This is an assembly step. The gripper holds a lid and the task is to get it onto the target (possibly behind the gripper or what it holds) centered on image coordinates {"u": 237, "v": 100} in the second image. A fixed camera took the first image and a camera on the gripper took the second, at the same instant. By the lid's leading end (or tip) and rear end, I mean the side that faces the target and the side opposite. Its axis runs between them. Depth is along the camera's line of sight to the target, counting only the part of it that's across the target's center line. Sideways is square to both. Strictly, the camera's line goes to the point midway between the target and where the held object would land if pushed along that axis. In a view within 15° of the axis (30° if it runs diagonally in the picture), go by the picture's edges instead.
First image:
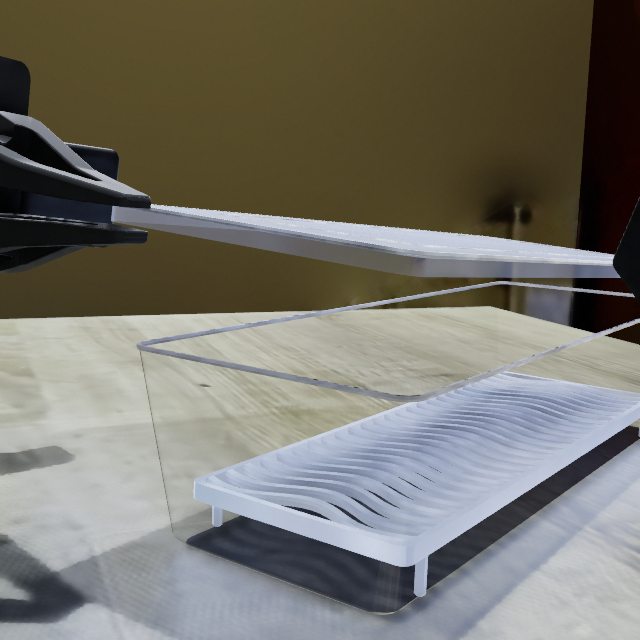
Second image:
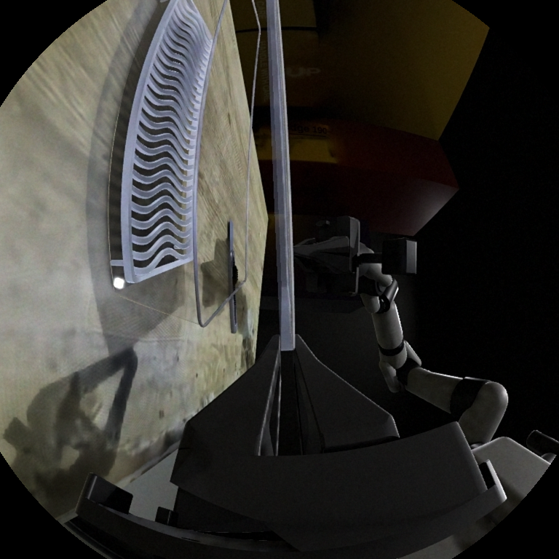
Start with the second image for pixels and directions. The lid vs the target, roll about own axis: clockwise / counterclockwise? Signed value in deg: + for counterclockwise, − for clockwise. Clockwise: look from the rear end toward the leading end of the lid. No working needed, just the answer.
1
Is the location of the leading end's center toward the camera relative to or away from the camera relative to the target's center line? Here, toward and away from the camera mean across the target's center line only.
Toward
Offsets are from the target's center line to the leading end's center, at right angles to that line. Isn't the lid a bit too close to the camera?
Yes
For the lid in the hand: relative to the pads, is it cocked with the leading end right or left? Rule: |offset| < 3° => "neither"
Left
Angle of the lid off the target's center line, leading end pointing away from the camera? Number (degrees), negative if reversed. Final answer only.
-6
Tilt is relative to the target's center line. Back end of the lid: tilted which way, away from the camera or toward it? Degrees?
Away from the camera, 6°
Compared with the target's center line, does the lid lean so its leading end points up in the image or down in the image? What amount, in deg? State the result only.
Down, 1°
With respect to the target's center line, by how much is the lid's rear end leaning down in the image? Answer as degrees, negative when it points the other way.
-1
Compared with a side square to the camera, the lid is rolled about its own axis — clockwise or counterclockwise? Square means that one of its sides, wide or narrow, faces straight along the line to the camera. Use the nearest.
Clockwise
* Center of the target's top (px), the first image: (474, 317)
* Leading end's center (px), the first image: (467, 256)
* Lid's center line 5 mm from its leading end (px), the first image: (469, 243)
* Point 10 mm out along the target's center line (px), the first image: (476, 292)
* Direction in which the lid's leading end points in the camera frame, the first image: [-0.13, 0.98, 0.14]
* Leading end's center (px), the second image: (272, 96)
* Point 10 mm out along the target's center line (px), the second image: (251, 98)
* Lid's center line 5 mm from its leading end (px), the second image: (280, 95)
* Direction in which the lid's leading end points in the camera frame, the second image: [-1.00, 0.04, 0.02]
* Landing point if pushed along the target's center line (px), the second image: (235, 98)
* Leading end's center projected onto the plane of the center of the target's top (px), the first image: (463, 316)
